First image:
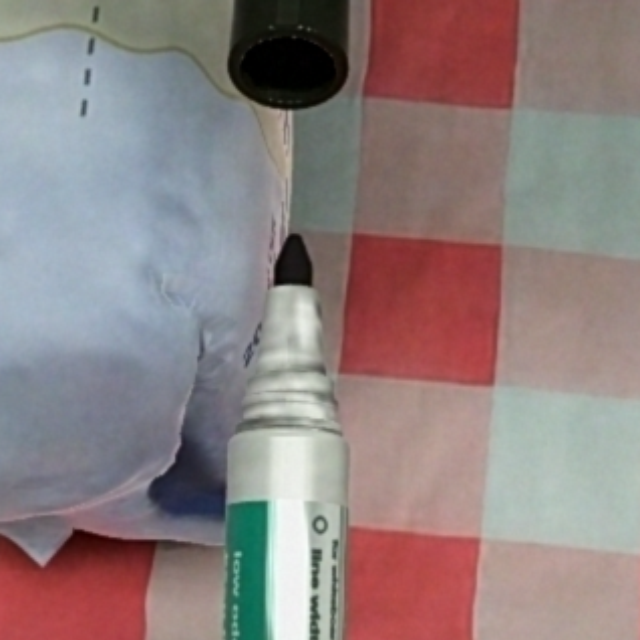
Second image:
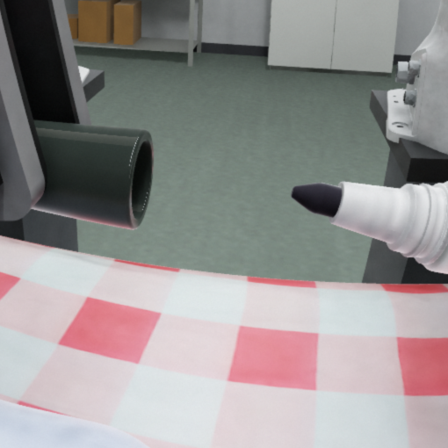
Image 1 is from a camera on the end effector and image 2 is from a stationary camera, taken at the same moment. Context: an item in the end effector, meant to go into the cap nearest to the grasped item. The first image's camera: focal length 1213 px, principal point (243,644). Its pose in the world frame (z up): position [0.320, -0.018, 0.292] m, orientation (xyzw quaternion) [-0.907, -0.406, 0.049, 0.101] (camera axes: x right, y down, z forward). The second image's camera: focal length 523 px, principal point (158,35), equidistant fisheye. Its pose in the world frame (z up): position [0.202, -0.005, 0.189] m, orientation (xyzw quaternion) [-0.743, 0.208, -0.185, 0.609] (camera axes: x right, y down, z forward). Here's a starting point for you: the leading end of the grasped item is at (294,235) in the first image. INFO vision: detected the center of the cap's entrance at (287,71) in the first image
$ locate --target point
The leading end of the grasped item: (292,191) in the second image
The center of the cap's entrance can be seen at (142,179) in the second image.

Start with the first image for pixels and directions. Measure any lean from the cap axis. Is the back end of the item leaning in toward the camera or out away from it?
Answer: away
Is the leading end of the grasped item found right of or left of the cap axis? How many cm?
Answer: 0.2 cm right
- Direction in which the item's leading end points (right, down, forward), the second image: [-0.96, -0.26, 0.14]
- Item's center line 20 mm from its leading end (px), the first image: (290,389)
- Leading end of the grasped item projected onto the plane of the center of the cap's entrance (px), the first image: (302,74)
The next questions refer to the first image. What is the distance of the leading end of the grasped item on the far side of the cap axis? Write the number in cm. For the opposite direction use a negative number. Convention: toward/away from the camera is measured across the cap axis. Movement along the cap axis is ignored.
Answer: 0.0
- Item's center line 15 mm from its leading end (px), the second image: (377,211)
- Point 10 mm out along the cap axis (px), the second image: (204,187)
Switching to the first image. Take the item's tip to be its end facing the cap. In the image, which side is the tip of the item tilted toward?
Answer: Left
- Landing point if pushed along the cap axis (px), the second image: (145,176)
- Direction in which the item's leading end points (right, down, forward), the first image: [0.03, -1.00, 0.02]
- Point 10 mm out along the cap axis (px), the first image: (284,137)
